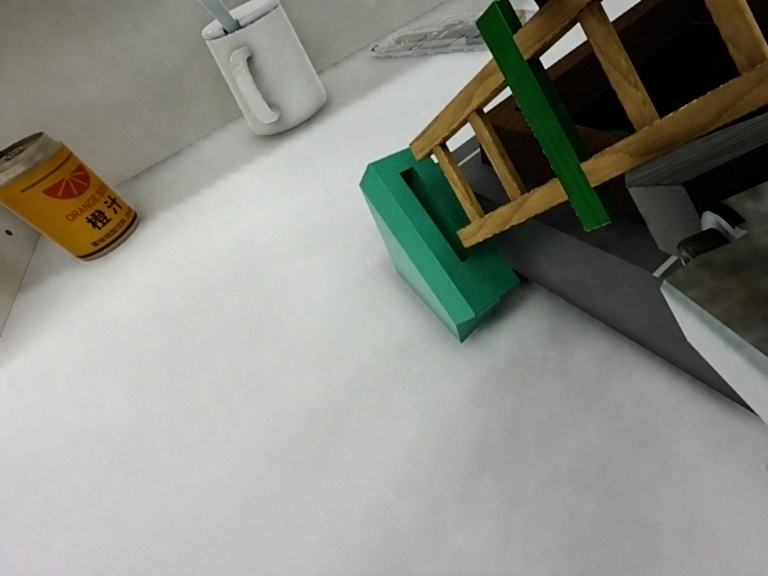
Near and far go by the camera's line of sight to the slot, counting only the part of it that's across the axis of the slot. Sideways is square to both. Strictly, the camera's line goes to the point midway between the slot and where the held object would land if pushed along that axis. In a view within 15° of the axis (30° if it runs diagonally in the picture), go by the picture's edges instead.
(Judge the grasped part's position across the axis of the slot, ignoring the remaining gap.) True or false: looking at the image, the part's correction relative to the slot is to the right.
True

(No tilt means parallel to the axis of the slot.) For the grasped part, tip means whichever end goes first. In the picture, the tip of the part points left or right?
left

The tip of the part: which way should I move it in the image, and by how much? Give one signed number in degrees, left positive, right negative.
-10°
